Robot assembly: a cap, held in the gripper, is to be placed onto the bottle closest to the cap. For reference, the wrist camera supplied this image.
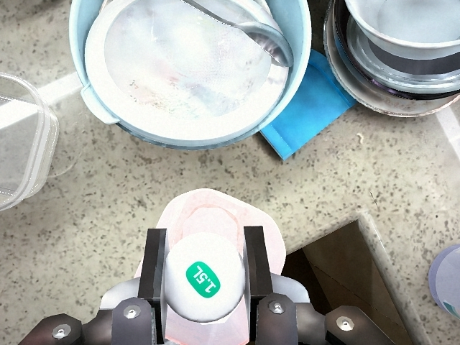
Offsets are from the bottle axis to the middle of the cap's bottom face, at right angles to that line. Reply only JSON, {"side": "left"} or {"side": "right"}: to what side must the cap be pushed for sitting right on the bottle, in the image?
{"side": "right"}

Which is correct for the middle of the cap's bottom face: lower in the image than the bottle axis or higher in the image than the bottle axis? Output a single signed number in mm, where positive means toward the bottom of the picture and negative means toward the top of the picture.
-14.1

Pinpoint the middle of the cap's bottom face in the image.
(204, 272)

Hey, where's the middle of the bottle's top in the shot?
(211, 296)

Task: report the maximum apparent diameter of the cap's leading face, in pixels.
81 px

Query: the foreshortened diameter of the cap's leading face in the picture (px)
80 px

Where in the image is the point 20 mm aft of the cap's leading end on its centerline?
(203, 280)

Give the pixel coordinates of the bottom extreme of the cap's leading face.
(204, 313)

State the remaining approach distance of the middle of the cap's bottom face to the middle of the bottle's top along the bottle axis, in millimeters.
Hard to tell when looking along the axis: roughly 6 to 28 mm. A side view would settle it.

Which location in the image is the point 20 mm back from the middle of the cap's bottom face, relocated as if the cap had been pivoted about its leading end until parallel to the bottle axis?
(204, 282)

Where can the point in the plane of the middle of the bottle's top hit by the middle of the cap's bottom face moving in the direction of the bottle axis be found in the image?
(205, 263)

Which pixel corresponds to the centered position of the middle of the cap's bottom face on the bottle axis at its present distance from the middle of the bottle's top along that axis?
(211, 308)
